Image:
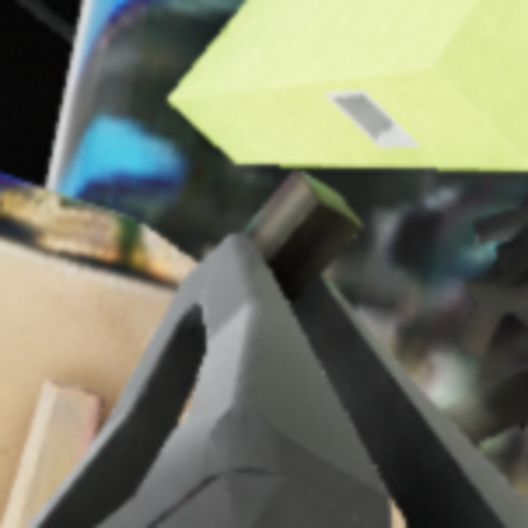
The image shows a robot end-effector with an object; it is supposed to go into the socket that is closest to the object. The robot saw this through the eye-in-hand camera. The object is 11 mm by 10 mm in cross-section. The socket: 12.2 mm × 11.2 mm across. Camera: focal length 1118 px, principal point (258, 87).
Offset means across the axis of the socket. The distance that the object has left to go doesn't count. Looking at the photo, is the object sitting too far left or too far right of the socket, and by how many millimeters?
Too far right, 1.8 mm
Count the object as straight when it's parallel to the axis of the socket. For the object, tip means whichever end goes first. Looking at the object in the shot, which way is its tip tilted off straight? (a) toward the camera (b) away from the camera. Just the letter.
a
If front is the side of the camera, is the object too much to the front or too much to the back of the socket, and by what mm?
Too much to the front, 3.3 mm.
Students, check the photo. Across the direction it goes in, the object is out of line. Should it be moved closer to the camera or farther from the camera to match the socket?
Farther
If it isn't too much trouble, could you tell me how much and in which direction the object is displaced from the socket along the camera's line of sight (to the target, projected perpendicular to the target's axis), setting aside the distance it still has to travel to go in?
3.3 mm toward the camera
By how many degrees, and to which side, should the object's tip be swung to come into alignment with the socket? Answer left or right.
4 degrees, left
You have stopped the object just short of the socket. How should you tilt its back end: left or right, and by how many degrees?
Right, 4°
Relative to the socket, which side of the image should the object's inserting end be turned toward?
Left
